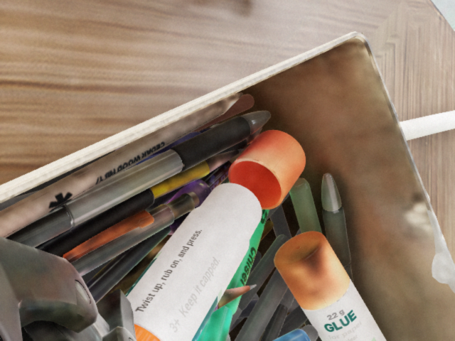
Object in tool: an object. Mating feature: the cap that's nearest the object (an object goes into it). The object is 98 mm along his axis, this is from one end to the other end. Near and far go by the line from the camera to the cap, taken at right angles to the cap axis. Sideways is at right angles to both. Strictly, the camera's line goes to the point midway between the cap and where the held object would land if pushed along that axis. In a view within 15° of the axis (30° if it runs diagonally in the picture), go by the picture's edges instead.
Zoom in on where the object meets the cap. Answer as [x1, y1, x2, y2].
[30, 61, 310, 341]
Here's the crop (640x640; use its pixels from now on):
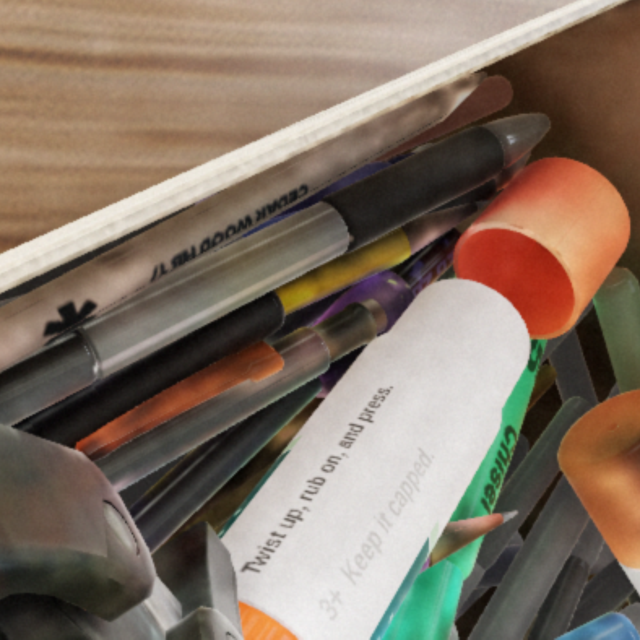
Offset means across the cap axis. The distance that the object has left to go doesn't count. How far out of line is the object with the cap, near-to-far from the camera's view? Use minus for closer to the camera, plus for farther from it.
+5 mm
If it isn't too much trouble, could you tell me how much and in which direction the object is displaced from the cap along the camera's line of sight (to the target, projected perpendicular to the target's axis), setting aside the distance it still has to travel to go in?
5 mm away from the camera
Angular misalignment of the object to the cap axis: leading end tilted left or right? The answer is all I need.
left
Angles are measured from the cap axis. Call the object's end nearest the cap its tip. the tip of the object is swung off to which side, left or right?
left
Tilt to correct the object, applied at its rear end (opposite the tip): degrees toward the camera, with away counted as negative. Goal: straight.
-10.3°
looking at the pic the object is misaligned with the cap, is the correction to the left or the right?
to the right
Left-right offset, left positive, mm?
1 mm
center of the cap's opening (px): [515, 282]
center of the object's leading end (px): [468, 335]
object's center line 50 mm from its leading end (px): [346, 516]
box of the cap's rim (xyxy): [458, 227, 574, 335]
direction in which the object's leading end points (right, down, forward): [0.37, -0.47, 0.80]
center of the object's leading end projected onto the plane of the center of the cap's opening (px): [499, 295]
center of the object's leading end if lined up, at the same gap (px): [483, 322]
